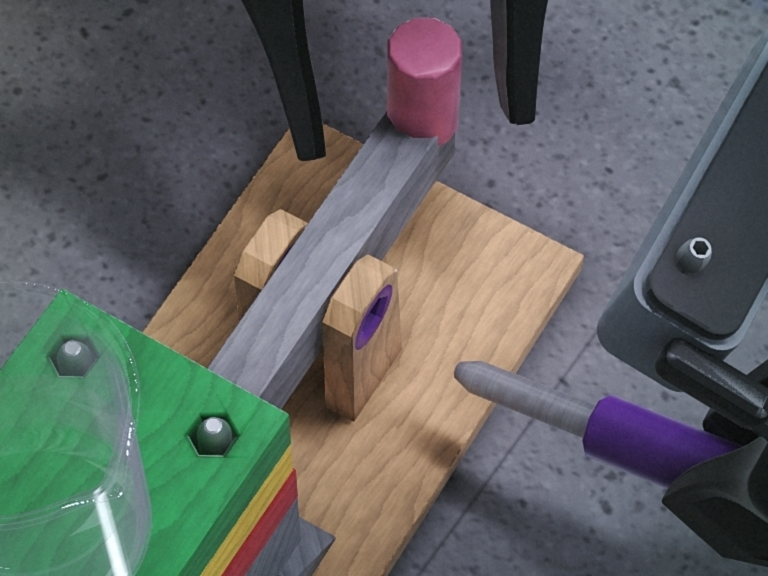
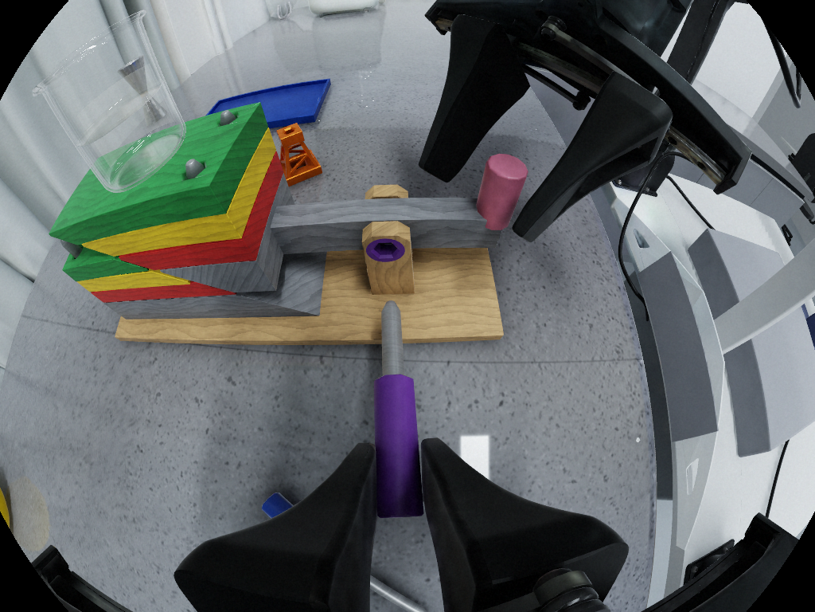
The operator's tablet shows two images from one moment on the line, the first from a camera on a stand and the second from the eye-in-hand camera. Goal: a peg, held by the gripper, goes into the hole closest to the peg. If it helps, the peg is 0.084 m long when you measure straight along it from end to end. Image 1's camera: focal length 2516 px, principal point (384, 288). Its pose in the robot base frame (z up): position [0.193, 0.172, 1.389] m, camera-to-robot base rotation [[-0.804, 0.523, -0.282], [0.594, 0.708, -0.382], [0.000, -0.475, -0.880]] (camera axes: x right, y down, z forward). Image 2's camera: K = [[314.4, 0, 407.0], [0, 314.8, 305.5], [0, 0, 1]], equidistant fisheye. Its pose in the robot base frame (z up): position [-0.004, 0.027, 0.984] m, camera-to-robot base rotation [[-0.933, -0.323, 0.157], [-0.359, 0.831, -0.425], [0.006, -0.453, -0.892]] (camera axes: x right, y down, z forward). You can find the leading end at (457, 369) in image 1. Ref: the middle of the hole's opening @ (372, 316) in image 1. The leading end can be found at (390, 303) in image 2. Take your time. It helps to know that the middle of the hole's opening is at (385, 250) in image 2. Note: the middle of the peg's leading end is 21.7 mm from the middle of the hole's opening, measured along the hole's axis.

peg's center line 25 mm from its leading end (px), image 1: (552, 407)
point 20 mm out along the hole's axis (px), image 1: (447, 356)
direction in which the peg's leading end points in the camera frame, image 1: [-0.86, -0.33, 0.39]
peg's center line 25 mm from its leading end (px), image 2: (392, 355)
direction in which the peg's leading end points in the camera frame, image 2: [-0.06, -0.79, 0.61]
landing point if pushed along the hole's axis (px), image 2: (390, 260)
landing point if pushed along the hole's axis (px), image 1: (376, 326)
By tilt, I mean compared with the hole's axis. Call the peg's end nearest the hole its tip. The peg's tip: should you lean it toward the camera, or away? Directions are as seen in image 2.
toward
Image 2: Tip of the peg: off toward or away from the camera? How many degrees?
Away, 11.0°
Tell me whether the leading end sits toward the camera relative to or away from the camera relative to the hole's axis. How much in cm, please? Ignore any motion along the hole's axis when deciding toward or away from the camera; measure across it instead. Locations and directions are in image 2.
0.81 cm away
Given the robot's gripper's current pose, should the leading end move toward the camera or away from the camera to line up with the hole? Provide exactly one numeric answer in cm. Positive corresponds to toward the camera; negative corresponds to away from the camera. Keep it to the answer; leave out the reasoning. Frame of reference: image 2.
+0.81
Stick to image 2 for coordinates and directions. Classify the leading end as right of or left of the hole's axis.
right
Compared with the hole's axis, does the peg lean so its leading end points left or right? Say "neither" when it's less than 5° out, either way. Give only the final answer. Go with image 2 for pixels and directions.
neither
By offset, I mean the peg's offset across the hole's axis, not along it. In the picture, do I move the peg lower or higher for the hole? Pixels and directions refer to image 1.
Move it higher in the picture.
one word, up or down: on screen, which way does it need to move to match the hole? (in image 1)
up
